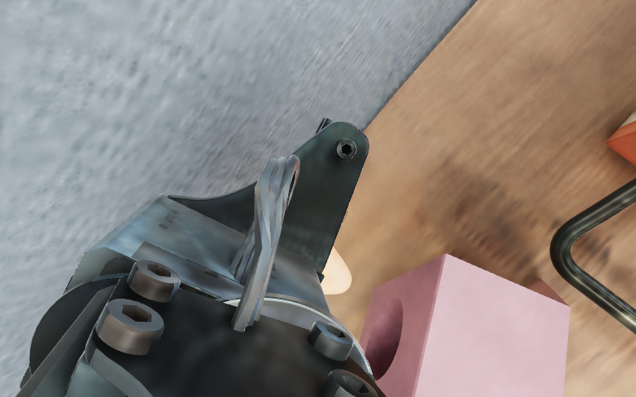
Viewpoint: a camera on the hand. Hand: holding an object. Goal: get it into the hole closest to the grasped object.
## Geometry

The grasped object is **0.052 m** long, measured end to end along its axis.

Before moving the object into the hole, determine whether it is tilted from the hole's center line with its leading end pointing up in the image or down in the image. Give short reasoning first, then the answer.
Leading end at (350, 286)
10 mm back along its center line: (326, 273)
If it were straight, that would be at (326, 276)
The difference has a component of 2.9 px up in the image
At about 2.65 px/mm, that's 2.9 / 2.65 = 1.1 mm
Its back end leans asin(1.1 / 10) = 6° that way, so its leading end points down in the image
So: down

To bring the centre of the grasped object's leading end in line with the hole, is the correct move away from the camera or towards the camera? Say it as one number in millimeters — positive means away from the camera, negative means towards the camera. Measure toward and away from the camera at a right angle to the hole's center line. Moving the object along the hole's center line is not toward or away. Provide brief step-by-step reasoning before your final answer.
Leading end at (350, 286), hole at (383, 339)
Gap along the axis ≈ 24.0 mm
Pushed straight in, it lands at (406, 309)
Its miss has a component of 12.0 px towards the camera
Scale that way ≈ 0.9 px/mm
Offset = 12.0 / 0.9 = 13.3 mm
So: 13.3

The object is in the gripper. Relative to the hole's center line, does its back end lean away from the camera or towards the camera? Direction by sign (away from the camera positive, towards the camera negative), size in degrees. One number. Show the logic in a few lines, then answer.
Leading end at (350, 286)
10 mm back along its center line: (326, 273)
If it were straight, that would be at (326, 276)
The difference has a component of 0.8 px away from the camera
At about 0.49 px/mm, that's 0.8 / 0.49 = 1.6 mm
Its back end leans asin(1.6 / 10) = 9° that way, so its leading end points towards the camera
So: 9

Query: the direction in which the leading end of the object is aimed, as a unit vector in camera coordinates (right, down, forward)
[0.88, 0.46, -0.08]

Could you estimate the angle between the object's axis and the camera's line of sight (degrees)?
86 degrees

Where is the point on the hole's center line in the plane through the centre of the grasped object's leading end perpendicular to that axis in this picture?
(329, 317)
